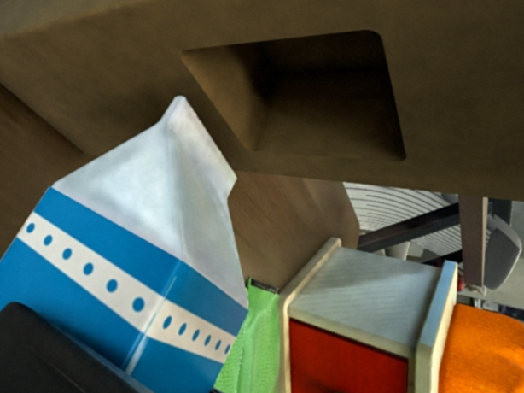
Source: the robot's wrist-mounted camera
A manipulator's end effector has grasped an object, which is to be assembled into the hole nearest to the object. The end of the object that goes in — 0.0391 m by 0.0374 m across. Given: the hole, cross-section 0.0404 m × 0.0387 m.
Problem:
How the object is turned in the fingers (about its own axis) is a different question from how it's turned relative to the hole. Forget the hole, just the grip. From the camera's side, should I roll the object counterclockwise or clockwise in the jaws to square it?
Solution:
counterclockwise

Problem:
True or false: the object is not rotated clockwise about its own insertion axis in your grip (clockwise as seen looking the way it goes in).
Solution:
False

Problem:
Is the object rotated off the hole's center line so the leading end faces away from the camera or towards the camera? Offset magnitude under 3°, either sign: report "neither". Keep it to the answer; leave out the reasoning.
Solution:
towards

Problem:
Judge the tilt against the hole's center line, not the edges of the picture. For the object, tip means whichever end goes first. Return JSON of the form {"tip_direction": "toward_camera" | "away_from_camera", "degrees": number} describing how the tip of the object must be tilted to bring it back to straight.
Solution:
{"tip_direction": "away_from_camera", "degrees": 6}

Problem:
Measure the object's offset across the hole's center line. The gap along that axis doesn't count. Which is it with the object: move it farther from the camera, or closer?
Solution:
Move it closer to the camera, 14 mm.

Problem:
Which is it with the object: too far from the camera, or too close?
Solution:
Too far from the camera, 14 mm.

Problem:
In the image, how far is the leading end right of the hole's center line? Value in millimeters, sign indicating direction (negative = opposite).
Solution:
-14

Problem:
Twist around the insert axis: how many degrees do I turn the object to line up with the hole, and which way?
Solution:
7°, counterclockwise

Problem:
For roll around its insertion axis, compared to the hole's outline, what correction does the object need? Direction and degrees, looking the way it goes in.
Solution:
Counterclockwise 7°

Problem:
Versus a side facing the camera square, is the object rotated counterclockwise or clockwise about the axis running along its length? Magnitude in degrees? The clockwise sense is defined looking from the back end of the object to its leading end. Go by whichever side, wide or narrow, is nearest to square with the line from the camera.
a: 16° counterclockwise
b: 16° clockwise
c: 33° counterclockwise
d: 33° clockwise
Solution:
c
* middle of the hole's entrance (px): (291, 106)
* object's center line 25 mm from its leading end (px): (161, 228)
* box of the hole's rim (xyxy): [175, 24, 409, 162]
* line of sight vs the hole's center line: 56°
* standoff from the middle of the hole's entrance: 7 mm
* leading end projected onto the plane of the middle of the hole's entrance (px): (221, 116)
